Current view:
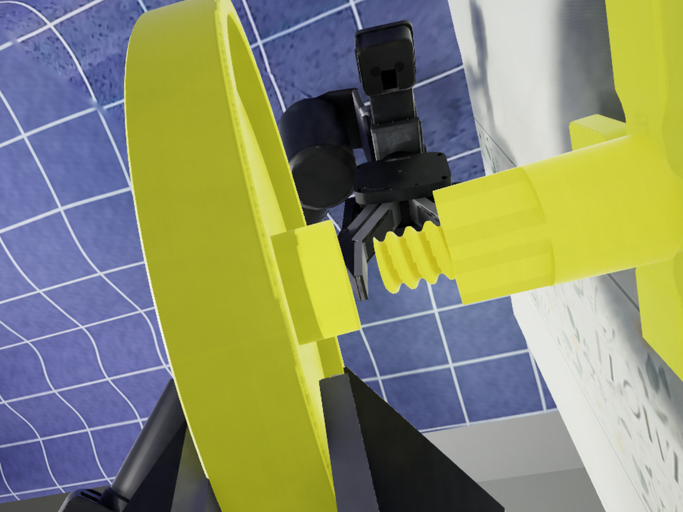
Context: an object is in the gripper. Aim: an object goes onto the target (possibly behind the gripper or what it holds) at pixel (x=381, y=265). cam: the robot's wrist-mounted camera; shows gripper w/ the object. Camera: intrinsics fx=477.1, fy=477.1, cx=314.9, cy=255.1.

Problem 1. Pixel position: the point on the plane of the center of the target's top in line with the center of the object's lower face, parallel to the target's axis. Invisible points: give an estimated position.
(381,264)

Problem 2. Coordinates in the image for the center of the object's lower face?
(346,273)

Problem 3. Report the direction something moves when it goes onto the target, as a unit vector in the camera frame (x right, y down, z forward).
[0.94, -0.25, -0.24]

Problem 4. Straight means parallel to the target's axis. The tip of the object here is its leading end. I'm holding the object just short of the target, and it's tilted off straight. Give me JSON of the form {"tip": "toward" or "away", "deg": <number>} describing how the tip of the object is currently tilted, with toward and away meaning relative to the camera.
{"tip": "away", "deg": 12}

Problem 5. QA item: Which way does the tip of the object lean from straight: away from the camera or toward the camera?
The tip leans 12° away from the camera.

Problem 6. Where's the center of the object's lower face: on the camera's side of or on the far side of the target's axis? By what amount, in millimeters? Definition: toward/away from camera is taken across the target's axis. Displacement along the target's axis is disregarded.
Hard to tell from this view: somewhere between 7.0 mm to the camera's side and 6.0 mm to the far side. A closer look or another angle would help.

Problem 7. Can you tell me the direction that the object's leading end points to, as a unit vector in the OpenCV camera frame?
[0.96, -0.26, -0.04]

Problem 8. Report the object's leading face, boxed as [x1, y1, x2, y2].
[331, 219, 361, 328]

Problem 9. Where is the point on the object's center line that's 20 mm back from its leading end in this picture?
(293,288)

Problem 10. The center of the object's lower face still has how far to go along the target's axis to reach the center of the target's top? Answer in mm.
13.1 mm

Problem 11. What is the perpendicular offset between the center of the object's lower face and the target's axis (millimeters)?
0.2
